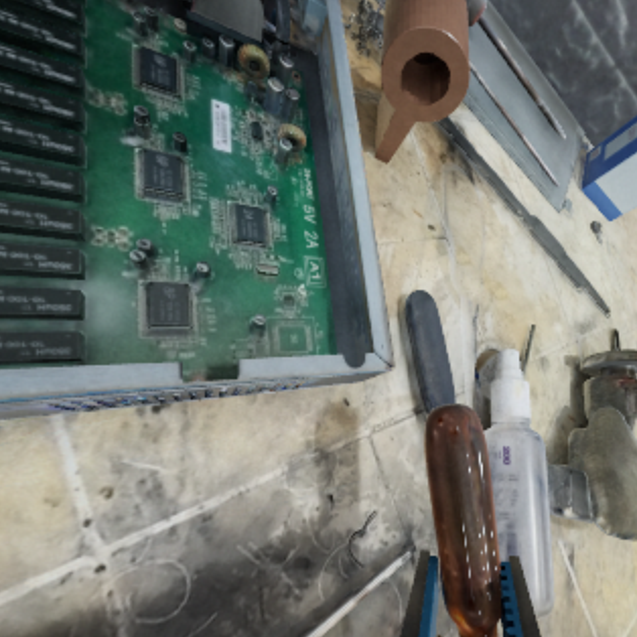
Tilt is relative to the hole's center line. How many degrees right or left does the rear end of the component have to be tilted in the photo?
7° left.
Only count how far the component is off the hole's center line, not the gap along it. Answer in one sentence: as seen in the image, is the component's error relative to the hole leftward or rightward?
Its error is rightward.
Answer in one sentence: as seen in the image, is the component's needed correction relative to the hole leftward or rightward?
Its needed correction is leftward.
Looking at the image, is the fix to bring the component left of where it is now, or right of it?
The fix is to bring it left.
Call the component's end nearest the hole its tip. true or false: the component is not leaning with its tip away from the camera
true
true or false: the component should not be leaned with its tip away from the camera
false
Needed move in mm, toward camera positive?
-4.0 mm
